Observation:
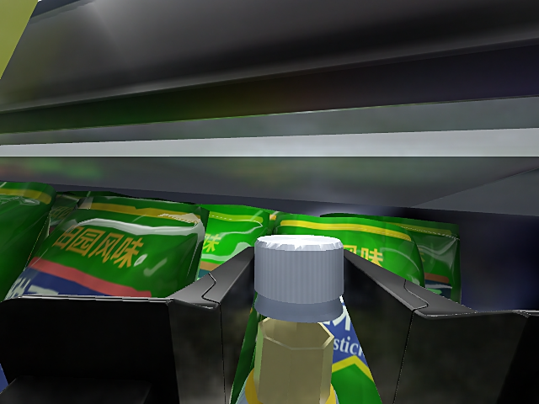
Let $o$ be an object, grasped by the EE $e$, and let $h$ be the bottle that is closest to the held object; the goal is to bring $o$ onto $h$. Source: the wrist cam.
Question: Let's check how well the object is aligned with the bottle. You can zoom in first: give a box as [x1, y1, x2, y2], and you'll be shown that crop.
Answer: [230, 230, 390, 390]
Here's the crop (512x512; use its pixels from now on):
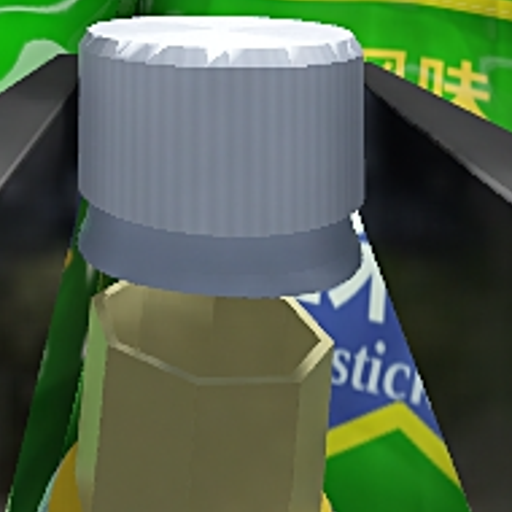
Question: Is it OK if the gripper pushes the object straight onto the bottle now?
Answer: No. Swing the object's back end 5 degrees to the right, pivoting on its bottom. Then slide it straight on.
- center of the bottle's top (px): (208, 318)
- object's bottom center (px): (217, 231)
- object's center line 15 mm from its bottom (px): (217, 115)
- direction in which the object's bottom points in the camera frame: [-0.01, 1.00, -0.04]
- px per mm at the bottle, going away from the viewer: 3.6
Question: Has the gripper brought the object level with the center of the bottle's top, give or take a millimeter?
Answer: no
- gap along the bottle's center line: 11.0 mm
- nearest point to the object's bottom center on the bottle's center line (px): (215, 232)
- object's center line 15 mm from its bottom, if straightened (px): (227, 115)
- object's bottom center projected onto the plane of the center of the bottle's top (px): (210, 317)
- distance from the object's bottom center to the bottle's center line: 0.4 mm
